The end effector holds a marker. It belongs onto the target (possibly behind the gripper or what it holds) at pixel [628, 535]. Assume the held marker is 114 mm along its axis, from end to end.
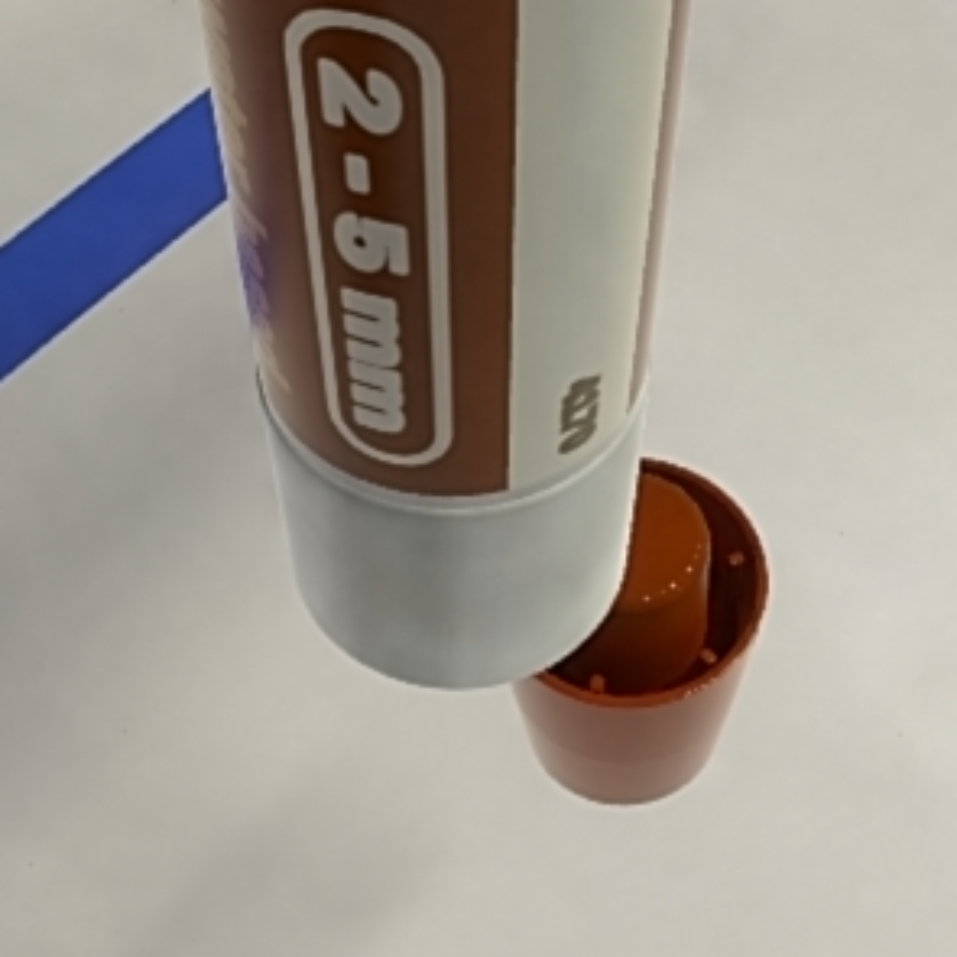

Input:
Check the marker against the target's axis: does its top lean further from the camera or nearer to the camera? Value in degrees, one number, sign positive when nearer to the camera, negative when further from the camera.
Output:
-3
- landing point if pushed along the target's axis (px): (475,649)
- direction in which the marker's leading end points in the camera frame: [0.01, 0.59, 0.81]
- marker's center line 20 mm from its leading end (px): (452,292)
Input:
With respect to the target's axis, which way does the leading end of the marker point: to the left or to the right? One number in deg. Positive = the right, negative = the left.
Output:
-4
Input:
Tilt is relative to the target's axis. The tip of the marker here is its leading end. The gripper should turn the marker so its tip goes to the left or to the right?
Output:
So the tip goes to the right.
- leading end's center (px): (457,543)
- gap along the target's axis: 13.0 mm
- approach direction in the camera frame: [0.07, 0.55, 0.83]
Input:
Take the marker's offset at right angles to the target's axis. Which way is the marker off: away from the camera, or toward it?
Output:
toward
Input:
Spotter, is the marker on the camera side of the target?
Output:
Yes
